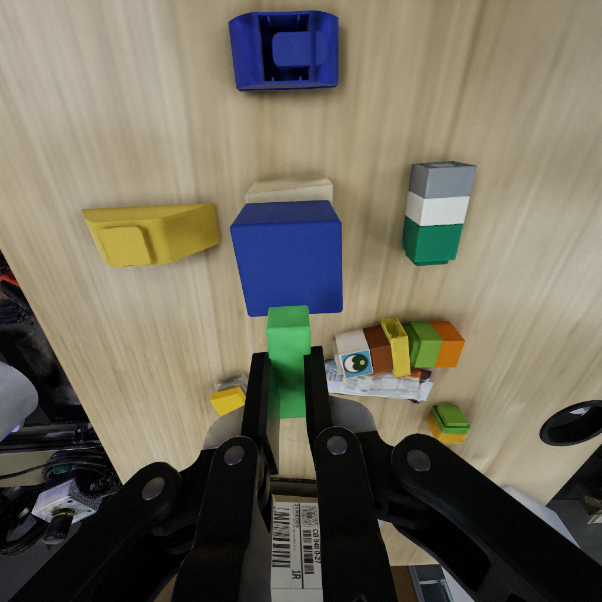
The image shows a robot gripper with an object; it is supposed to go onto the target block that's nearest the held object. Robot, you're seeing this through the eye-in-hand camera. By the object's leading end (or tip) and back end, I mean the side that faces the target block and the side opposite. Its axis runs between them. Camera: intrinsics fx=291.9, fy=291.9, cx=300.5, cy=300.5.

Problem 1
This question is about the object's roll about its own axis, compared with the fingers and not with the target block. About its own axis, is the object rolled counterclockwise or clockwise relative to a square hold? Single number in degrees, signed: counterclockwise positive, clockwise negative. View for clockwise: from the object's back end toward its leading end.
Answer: -5

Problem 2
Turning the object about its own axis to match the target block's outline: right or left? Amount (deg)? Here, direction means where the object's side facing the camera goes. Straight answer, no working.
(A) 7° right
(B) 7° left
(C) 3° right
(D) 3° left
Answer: D

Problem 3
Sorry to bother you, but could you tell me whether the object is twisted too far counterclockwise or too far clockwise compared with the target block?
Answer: Clockwise

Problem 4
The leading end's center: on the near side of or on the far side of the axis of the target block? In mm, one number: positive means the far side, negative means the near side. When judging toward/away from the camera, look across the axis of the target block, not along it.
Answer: 21.6

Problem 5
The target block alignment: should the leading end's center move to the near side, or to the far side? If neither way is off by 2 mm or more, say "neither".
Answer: near side
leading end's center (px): [291, 353]
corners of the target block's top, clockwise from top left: [228, 227], [341, 216], [343, 313], [248, 322]
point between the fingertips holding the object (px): [291, 367]
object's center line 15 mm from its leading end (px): [291, 378]
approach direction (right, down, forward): [-0.04, -0.51, 0.86]
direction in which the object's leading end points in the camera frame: [-0.04, -0.51, 0.86]
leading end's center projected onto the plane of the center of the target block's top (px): [290, 310]
